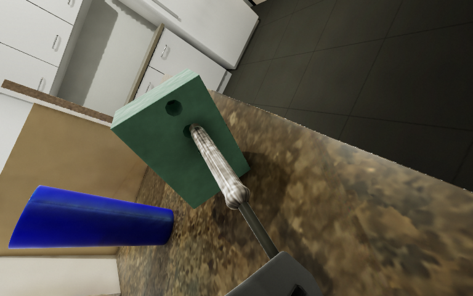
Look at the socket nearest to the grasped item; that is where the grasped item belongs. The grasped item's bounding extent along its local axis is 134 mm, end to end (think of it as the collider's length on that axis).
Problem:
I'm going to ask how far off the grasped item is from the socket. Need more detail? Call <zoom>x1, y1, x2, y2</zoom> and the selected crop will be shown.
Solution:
<zoom>130, 60, 230, 160</zoom>
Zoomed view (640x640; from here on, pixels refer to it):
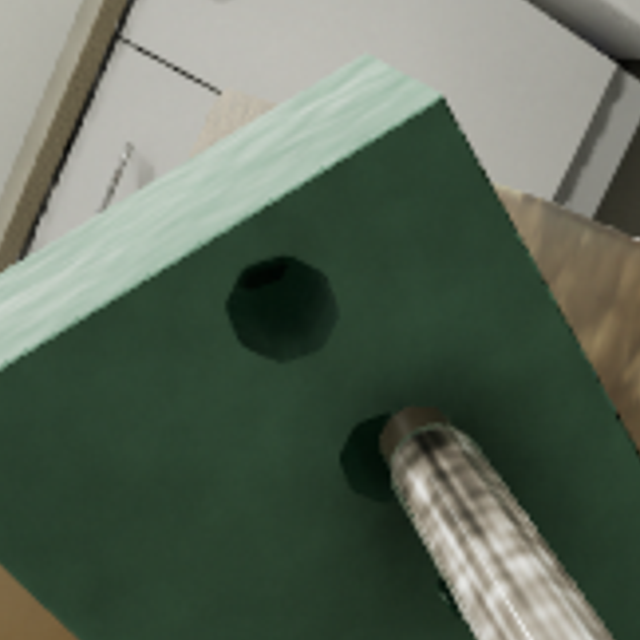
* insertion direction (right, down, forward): [-0.42, -0.45, 0.79]
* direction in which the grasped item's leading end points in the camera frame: [-0.47, -0.60, 0.65]
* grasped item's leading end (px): (412, 431)
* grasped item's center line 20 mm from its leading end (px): (475, 531)
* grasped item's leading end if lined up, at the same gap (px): (392, 462)
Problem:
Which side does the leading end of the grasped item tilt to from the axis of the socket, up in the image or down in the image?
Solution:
up
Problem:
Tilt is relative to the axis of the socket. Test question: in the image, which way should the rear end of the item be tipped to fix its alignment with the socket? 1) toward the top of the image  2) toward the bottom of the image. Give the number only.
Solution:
1
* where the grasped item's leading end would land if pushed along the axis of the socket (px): (410, 428)
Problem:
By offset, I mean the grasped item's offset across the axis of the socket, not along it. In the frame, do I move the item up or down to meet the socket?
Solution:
down
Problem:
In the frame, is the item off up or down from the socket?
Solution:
up
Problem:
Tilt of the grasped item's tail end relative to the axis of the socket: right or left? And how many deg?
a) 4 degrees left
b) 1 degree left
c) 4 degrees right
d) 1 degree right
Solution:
c
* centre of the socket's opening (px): (389, 458)
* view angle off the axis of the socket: 25 degrees
